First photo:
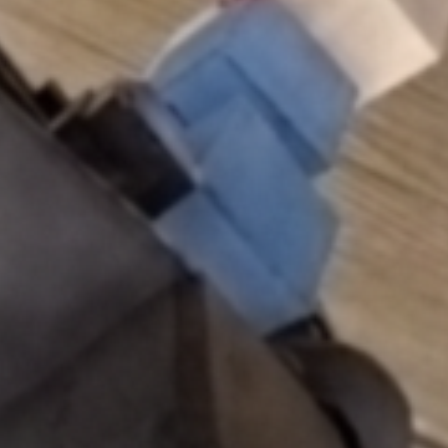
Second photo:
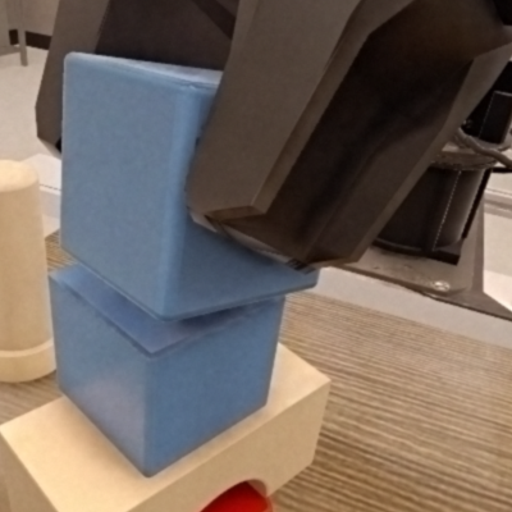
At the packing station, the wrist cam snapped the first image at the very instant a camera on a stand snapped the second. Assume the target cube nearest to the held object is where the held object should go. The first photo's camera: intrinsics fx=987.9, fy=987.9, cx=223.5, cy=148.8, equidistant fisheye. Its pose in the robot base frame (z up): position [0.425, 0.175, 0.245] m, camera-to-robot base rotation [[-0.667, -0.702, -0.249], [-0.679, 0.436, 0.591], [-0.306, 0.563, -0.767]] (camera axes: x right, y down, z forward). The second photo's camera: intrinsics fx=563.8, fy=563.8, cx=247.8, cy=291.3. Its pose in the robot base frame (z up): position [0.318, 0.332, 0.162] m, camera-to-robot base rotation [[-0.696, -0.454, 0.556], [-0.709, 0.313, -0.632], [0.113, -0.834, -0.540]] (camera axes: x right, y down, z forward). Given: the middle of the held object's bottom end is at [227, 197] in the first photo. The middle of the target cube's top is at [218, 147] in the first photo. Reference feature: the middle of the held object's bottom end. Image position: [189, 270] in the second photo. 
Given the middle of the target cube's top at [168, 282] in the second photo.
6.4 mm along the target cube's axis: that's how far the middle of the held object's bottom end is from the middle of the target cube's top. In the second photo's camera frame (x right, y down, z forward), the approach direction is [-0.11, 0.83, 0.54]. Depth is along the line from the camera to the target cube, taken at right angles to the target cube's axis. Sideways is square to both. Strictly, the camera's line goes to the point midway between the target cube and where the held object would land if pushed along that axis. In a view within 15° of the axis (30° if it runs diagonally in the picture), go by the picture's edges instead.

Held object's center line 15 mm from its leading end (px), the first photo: [204, 241]
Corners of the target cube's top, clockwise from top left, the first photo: [109, 126], [219, 44], [334, 169], [217, 236]
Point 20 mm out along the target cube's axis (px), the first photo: [180, 215]
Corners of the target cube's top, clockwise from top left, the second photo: [43, 270], [182, 227], [290, 294], [148, 362]
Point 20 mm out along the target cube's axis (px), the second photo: [173, 172]
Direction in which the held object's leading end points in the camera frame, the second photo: [-0.16, 0.91, 0.39]
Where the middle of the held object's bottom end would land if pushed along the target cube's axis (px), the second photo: [187, 303]
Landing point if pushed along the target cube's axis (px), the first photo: [238, 176]
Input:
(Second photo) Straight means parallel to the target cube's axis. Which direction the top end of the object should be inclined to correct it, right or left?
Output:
It should be inclined to the left.
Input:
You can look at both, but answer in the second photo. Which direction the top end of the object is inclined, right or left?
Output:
It is inclined to the right.
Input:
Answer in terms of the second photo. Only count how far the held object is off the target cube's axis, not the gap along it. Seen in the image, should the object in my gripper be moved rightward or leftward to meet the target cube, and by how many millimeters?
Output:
Leftward, 3 mm
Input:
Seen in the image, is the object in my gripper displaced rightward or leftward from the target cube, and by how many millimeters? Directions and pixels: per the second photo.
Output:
Rightward, 3 mm
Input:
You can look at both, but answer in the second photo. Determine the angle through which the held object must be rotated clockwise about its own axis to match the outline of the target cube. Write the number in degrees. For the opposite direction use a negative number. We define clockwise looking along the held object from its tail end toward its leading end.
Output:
-3
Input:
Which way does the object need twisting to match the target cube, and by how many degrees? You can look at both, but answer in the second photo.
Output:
Counterclockwise, 3°
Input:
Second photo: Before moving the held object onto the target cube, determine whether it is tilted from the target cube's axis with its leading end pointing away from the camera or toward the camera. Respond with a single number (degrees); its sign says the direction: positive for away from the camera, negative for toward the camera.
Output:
-9
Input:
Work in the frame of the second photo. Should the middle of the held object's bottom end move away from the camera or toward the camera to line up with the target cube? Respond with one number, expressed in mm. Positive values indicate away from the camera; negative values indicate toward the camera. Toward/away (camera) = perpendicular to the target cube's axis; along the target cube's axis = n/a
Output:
6
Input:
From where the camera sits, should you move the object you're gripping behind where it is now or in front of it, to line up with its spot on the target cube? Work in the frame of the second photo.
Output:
Behind
